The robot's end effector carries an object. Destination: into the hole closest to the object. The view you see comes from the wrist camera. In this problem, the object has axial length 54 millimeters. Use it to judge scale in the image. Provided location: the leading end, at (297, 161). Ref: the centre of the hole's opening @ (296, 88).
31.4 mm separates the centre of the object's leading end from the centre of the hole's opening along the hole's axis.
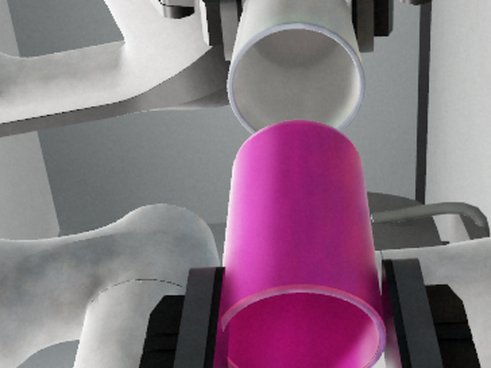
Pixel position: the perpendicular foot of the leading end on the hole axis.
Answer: (299, 147)
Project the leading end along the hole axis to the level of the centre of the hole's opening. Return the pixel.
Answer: (294, 101)
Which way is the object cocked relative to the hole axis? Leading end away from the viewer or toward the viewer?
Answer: toward
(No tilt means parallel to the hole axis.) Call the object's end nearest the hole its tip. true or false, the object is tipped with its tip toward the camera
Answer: true
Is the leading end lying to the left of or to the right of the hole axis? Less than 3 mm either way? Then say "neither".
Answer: neither
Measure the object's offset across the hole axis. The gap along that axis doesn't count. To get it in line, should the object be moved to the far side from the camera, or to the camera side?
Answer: To the camera side, 3.7 mm.
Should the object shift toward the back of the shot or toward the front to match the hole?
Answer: Toward the front
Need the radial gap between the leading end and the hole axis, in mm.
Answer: 3.7
